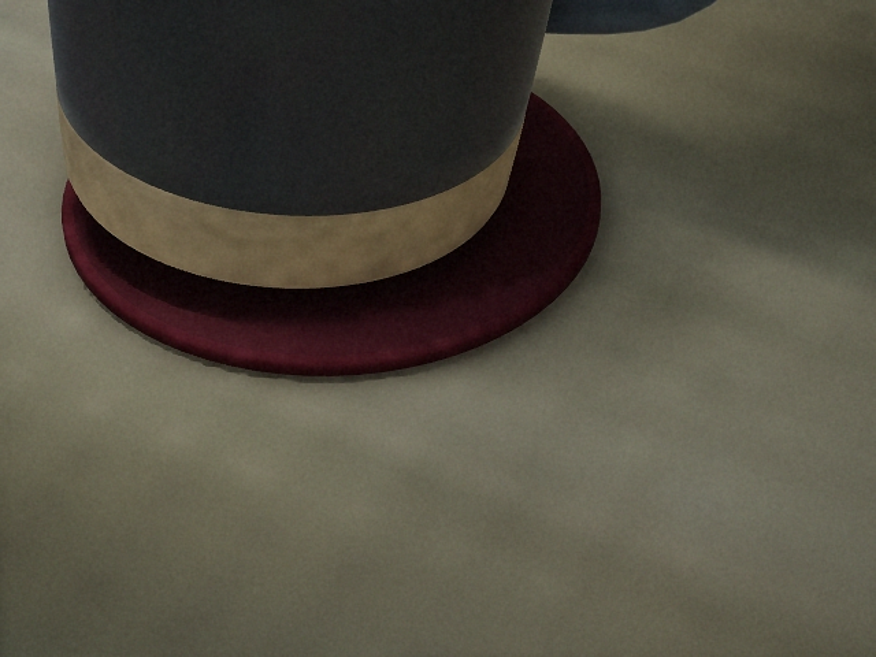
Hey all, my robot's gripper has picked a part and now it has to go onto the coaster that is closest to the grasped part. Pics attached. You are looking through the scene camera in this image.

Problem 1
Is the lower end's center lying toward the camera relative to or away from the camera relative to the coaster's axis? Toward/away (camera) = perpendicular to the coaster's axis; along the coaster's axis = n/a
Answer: away
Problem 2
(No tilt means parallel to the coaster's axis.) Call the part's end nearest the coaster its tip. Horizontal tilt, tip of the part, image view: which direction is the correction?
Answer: Right
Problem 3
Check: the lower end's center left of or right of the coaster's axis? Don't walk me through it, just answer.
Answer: left
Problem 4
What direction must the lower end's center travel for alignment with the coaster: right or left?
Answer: right
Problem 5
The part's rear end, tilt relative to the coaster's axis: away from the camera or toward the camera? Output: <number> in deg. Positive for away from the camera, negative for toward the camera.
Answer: +1
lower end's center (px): [289, 155]
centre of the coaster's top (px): [334, 185]
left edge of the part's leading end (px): [63, 149]
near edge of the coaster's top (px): [346, 365]
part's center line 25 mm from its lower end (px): [296, 26]
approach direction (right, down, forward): [0.00, 0.76, 0.65]
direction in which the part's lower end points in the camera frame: [-0.09, 0.77, 0.63]
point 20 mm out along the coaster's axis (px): [329, 85]
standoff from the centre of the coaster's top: 5.4 mm
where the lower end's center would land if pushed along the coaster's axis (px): [291, 181]
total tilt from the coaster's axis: 6°
